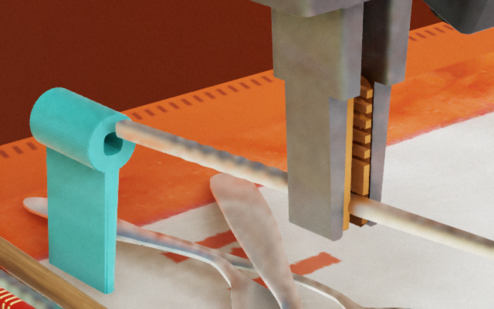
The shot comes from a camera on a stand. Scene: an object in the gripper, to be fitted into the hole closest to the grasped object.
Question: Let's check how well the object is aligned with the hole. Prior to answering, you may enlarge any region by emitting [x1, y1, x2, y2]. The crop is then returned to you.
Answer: [60, 80, 170, 190]
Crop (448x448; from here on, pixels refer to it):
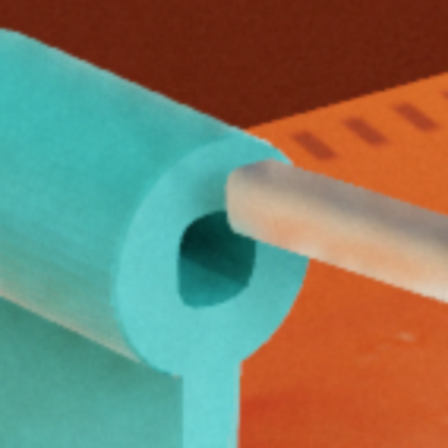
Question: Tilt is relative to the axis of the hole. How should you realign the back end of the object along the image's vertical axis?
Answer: Tilt it down
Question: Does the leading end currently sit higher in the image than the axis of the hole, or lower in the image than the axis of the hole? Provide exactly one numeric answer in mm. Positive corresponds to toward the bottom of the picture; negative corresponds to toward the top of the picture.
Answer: -5.2
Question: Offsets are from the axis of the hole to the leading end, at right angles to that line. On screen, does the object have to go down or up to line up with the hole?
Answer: Down
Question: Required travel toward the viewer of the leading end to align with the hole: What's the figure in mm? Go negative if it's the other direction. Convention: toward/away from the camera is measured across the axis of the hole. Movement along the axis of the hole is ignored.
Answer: -4.8
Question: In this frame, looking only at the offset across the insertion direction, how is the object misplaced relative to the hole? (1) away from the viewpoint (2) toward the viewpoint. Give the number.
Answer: 2
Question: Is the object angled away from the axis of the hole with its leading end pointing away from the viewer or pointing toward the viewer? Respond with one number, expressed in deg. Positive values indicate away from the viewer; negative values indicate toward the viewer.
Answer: 3
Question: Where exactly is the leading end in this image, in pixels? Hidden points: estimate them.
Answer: (249, 194)
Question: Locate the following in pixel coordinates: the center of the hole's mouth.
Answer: (216, 258)
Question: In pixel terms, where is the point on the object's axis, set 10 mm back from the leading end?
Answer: (338, 223)
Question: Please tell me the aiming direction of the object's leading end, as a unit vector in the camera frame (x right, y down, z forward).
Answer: [-0.68, -0.22, 0.70]
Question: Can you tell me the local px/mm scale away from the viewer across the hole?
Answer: 10.0
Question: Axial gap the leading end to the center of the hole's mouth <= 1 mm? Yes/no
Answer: No
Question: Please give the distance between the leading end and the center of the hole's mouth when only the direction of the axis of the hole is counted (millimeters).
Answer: 5.4
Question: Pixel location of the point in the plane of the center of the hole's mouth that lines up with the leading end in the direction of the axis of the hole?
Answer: (202, 172)
